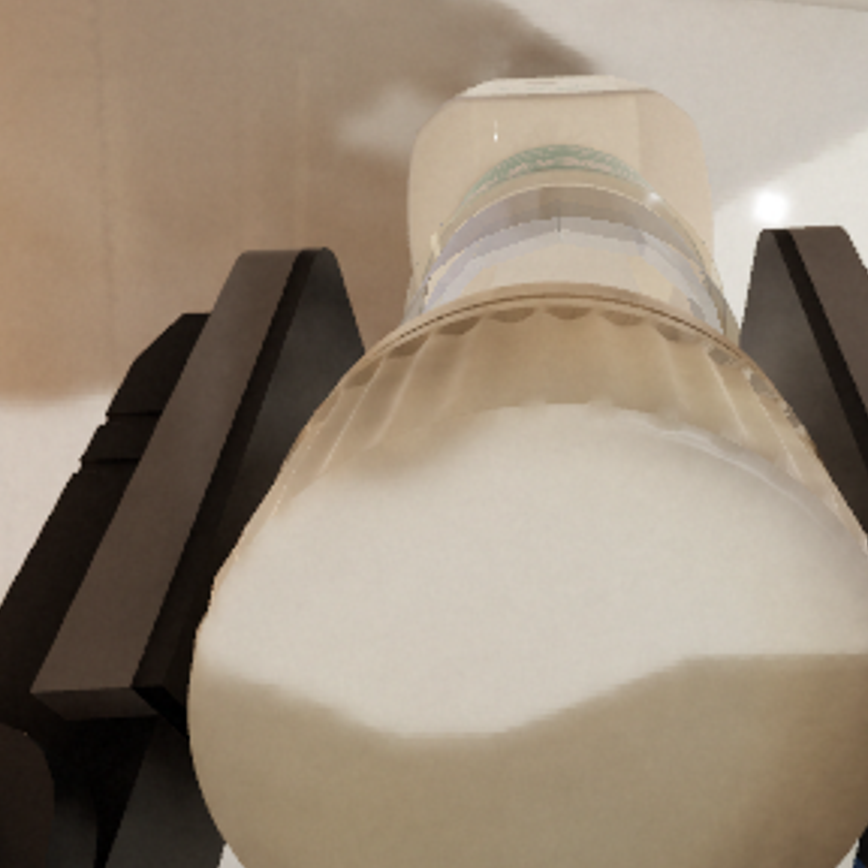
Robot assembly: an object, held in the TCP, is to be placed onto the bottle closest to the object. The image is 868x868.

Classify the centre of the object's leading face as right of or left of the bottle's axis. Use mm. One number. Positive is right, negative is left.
-2

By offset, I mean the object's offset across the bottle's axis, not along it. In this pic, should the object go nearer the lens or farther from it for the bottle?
Nearer

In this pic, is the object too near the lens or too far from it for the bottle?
Too far

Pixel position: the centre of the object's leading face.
[558, 529]

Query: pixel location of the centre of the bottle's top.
[571, 391]

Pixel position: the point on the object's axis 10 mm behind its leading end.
[557, 620]

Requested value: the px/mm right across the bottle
9.4

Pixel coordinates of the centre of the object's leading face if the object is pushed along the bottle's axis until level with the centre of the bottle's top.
[556, 405]

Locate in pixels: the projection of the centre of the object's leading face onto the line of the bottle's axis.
[578, 511]
